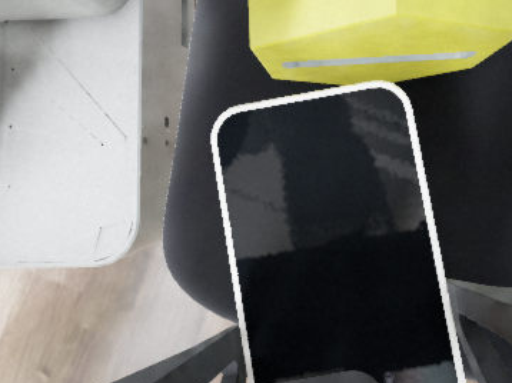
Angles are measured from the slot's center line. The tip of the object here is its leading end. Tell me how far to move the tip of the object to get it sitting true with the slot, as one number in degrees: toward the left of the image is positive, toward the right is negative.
-7°

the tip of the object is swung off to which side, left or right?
left

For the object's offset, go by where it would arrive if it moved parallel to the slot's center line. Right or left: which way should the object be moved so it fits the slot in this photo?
right

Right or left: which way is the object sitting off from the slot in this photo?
left

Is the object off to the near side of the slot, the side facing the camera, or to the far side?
near

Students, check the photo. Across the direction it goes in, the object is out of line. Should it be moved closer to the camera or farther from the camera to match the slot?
Farther

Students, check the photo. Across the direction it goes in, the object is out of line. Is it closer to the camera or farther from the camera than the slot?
Closer
